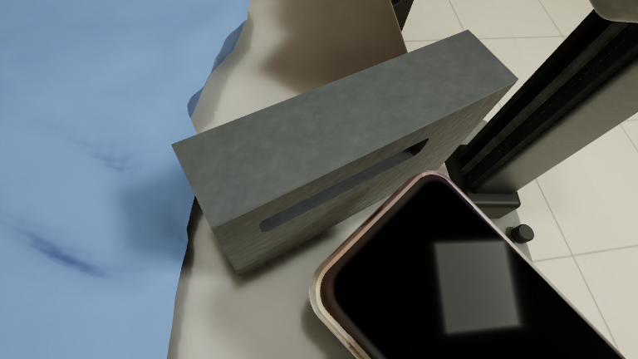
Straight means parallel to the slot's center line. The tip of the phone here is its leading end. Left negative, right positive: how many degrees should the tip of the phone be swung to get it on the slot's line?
10°
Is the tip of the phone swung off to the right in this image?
No.
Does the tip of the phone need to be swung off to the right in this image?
Yes.
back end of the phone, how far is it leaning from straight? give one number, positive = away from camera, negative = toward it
+12°
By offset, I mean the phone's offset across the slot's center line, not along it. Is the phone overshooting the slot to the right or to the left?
left
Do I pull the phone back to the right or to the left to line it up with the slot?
right
